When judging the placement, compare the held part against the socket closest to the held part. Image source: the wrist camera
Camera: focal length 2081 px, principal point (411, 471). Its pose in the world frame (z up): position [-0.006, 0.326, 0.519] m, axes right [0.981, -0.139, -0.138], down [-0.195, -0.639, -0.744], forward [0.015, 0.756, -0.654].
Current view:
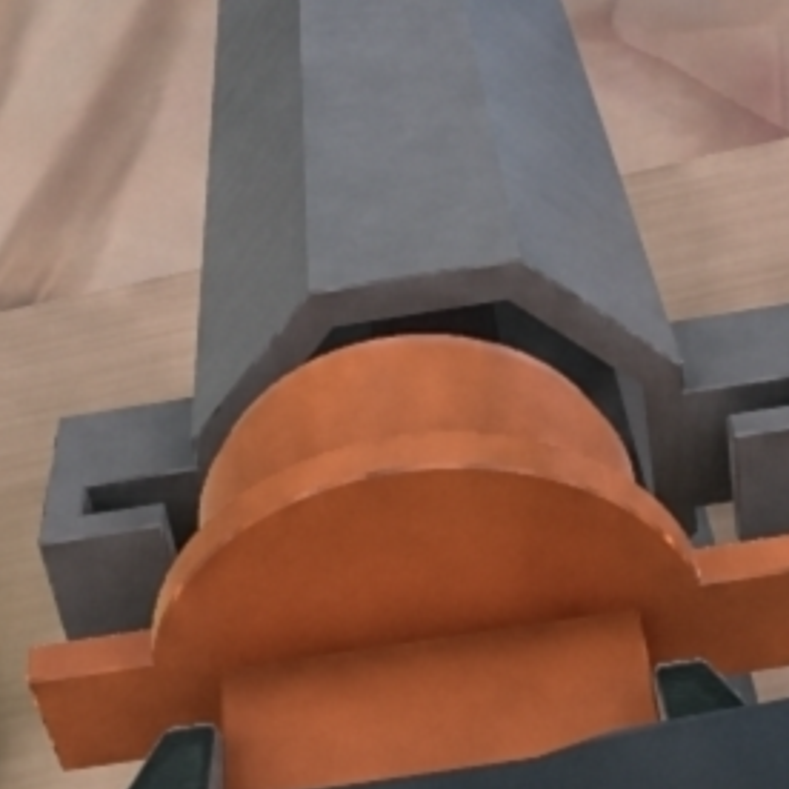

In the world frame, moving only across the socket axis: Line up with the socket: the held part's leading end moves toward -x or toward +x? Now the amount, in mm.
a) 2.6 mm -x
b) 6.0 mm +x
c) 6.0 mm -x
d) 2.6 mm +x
d
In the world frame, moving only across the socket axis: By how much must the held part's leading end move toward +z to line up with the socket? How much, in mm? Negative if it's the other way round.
-11.4
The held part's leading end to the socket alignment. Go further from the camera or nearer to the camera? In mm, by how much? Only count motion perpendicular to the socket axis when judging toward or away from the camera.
Further, 11.3 mm
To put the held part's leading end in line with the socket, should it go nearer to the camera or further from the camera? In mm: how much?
Further, 11.3 mm
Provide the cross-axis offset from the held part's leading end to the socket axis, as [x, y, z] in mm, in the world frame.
[2.6, -1.8, -11.4]
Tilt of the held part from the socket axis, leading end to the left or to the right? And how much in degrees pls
0 deg
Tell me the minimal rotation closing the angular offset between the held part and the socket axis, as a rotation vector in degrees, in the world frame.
[-10, 1, 1]
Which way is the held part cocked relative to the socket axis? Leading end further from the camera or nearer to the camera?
Nearer
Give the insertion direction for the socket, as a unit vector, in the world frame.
[0.06, 0.99, -0.14]
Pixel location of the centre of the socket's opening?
(450, 489)
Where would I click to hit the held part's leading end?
(415, 487)
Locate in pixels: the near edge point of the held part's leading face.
(395, 330)
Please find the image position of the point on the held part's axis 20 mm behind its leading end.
(432, 653)
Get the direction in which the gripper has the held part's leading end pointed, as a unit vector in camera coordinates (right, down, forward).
[-0.07, -0.68, 0.73]
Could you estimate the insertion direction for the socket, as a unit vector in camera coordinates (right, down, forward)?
[-0.06, -0.54, 0.84]
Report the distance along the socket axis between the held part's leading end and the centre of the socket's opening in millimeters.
16.2 mm
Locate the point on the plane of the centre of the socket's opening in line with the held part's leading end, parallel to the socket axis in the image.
(405, 395)
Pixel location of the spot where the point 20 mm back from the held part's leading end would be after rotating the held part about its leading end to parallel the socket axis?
(429, 621)
